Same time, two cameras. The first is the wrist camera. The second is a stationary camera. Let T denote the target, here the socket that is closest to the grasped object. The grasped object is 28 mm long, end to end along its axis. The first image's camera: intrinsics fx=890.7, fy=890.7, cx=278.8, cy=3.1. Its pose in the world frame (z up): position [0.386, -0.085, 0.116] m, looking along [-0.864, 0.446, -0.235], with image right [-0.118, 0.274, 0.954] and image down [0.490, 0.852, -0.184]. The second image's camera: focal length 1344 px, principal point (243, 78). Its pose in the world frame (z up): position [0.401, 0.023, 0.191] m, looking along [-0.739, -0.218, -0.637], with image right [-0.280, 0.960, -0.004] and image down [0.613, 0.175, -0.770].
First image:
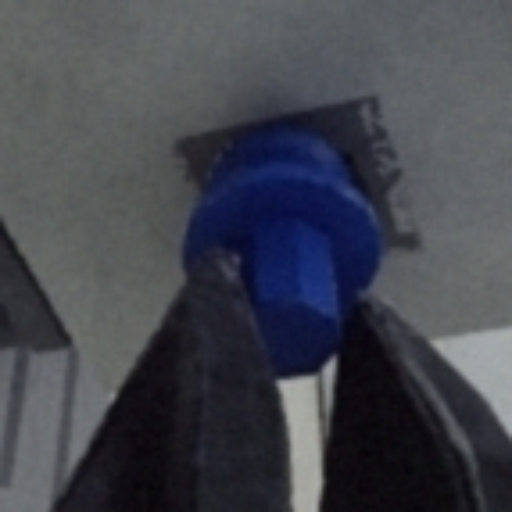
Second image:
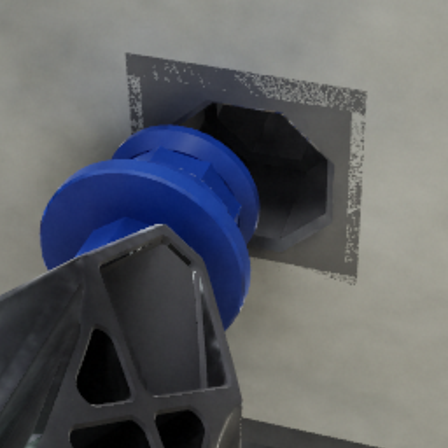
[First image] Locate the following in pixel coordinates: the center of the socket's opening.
(293, 197)

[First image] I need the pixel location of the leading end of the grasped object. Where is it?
(277, 176)

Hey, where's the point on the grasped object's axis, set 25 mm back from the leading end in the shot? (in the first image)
(285, 320)

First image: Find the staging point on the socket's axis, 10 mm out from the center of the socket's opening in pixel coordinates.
(290, 250)

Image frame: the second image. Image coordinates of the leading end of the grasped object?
(189, 184)

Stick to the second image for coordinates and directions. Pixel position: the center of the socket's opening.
(245, 178)

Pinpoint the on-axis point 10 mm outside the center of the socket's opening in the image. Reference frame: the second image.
(219, 235)

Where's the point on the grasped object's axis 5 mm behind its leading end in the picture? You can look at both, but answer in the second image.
(174, 209)

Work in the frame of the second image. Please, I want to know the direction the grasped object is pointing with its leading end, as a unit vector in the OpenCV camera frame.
[0.30, -0.47, 0.83]

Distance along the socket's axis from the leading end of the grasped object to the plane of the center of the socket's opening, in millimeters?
2.5 mm

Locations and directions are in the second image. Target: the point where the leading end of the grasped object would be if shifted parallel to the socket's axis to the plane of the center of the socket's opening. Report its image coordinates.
(196, 171)

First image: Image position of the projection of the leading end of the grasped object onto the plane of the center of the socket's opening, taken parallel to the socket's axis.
(278, 164)

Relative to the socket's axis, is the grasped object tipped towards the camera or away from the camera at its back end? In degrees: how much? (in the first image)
Towards, 4°

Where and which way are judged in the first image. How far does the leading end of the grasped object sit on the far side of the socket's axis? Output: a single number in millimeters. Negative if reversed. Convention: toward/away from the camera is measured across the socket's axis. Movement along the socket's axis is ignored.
-5.4

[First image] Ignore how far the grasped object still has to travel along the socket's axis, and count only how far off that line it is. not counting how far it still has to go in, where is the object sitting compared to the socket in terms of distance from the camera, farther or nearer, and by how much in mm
nearer, 5.4 mm
